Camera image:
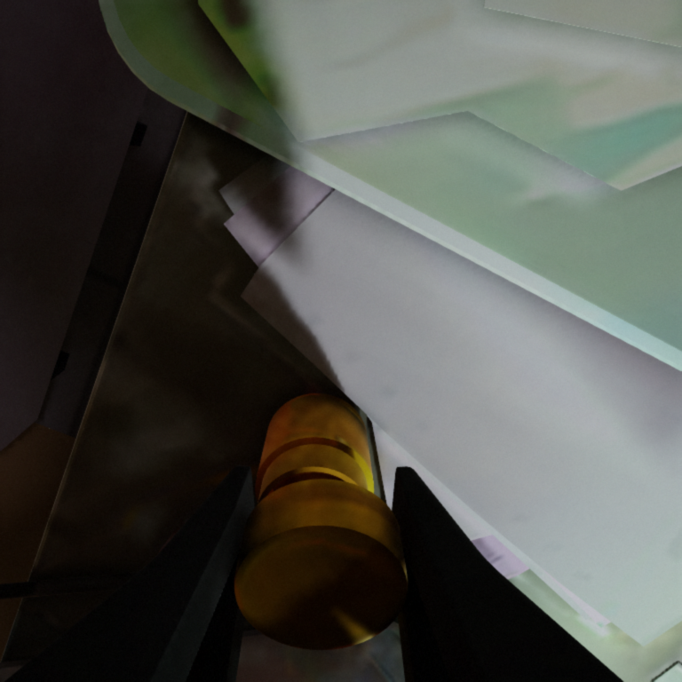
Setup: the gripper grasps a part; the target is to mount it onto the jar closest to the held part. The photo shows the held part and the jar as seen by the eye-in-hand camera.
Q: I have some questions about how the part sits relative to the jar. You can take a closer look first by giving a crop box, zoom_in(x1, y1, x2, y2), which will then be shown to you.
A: zoom_in(150, 330, 470, 650)
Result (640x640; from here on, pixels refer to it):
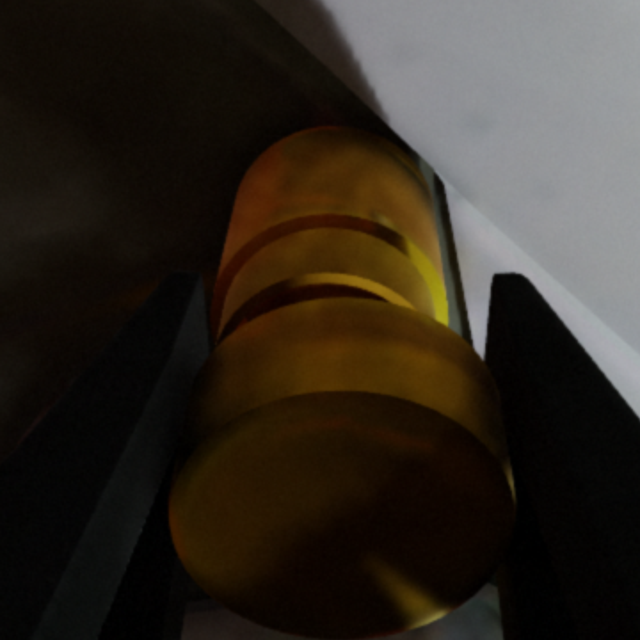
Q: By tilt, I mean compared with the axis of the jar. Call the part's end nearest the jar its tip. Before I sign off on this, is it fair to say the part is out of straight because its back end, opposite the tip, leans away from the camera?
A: Yes
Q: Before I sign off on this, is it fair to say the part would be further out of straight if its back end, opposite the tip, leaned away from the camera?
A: Yes
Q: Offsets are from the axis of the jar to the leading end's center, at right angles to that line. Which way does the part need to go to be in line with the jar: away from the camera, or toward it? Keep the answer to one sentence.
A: It needs to go away from the camera.
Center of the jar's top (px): [327, 374]
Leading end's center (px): [344, 424]
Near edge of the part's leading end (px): [349, 297]
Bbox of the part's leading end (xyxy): [186, 297, 502, 537]
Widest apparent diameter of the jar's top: 229 px
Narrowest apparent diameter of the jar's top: 195 px
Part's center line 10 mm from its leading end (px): [342, 515]
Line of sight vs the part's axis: 45°
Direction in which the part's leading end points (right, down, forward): [-0.01, -0.42, 0.91]
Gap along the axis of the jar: 17 mm
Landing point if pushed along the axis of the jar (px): [346, 320]
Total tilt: 7°
